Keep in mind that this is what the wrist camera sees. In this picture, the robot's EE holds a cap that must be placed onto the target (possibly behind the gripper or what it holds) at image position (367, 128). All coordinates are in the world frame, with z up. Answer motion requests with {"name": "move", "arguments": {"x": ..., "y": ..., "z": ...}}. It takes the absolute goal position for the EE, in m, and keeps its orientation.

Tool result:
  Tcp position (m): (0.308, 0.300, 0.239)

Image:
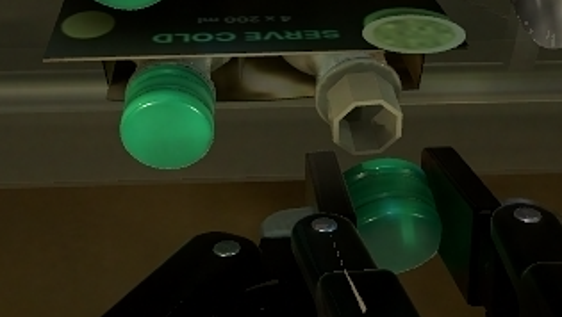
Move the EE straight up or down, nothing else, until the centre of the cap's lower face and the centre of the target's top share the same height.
{"name": "move", "arguments": {"x": 0.308, "y": 0.300, "z": 0.217}}
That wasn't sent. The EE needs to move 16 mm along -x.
{"name": "move", "arguments": {"x": 0.292, "y": 0.300, "z": 0.239}}
